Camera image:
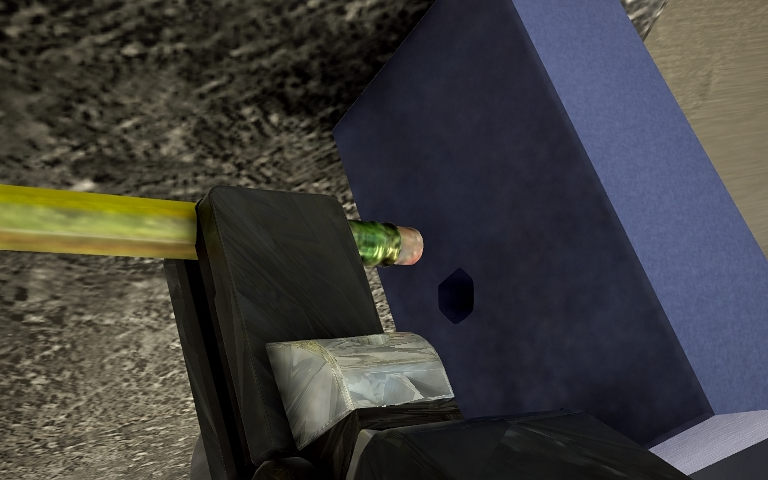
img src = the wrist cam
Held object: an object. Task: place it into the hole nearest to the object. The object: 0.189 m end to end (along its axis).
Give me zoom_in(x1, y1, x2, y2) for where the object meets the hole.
zoom_in(260, 80, 550, 370)
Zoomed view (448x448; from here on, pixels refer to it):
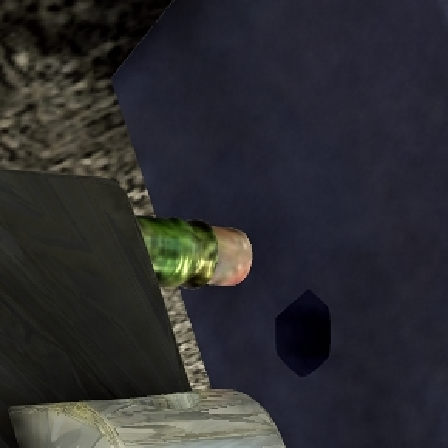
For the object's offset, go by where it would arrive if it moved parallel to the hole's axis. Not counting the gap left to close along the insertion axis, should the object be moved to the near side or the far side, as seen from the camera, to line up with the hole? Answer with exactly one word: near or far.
far
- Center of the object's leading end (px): (237, 257)
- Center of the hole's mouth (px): (302, 331)
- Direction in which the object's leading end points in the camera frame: [0.79, 0.06, 0.61]
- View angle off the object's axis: 50 deg
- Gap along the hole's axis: 17 mm
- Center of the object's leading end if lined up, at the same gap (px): (187, 328)
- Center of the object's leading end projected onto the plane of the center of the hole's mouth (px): (352, 265)
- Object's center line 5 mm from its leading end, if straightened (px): (200, 254)
